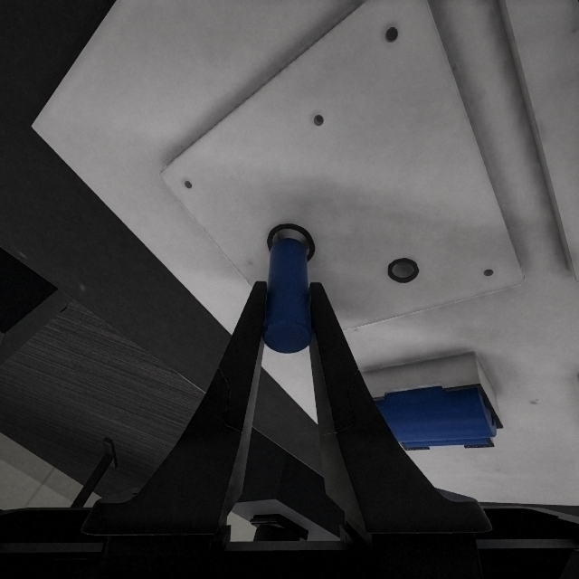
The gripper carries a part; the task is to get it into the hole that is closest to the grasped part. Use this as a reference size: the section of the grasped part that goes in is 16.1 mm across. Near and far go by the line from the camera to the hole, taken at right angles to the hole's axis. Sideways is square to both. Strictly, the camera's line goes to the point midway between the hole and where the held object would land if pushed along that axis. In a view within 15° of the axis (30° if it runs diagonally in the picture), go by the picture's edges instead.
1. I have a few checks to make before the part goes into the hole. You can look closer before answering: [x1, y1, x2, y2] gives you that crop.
[140, 180, 320, 360]
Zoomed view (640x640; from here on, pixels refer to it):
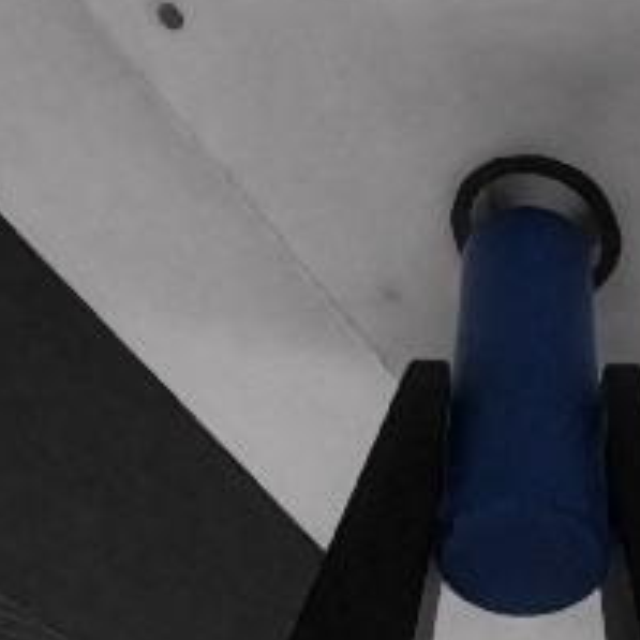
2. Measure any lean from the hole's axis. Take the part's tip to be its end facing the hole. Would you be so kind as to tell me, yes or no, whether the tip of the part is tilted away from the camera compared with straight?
Yes
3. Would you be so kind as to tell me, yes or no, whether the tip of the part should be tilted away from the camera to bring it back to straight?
No
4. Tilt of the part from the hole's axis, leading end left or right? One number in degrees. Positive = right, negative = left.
-13
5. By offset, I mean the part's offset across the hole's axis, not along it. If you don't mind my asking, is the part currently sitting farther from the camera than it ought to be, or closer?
farther
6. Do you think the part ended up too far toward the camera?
No
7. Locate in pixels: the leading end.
[526, 259]
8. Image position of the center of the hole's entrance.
[534, 234]
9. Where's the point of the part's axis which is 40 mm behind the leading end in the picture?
[524, 488]
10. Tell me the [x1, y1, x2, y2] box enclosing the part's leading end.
[462, 203, 591, 312]
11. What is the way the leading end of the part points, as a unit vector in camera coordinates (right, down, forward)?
[0.00, -0.64, 0.77]
